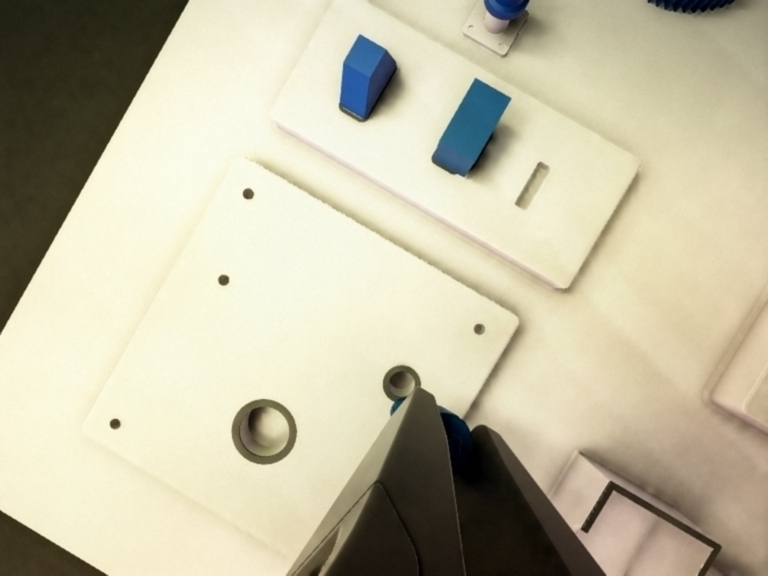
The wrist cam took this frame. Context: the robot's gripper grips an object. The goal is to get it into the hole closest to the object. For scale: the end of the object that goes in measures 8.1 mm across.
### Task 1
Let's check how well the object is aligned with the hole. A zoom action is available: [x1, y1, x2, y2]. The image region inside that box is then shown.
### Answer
[350, 330, 450, 430]
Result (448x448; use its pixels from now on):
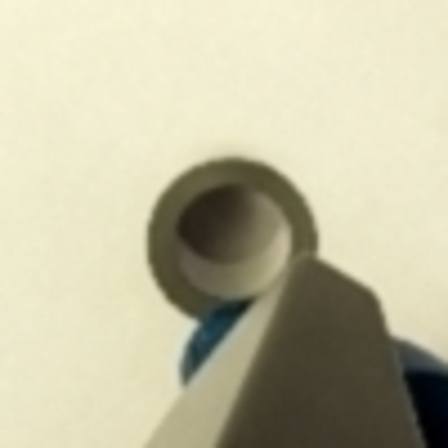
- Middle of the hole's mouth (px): (231, 243)
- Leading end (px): (243, 368)
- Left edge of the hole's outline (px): (172, 249)
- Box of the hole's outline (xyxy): [173, 185, 291, 302]
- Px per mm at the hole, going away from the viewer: 13.3
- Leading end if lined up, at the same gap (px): (244, 363)
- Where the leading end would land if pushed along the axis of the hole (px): (231, 247)
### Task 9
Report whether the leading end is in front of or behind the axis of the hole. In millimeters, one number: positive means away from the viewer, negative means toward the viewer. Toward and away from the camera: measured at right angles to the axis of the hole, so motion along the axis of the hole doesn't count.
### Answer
0.3
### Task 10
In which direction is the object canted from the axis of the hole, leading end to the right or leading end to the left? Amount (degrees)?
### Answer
Unclear from this view: probably between 19° left and 17° right. I'd look again from closer, or from another side.
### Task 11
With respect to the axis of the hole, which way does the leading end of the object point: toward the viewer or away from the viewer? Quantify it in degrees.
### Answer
Can't tell exactly from this view: somewhere between 13° toward and 23° away. A closer look or another angle would help.
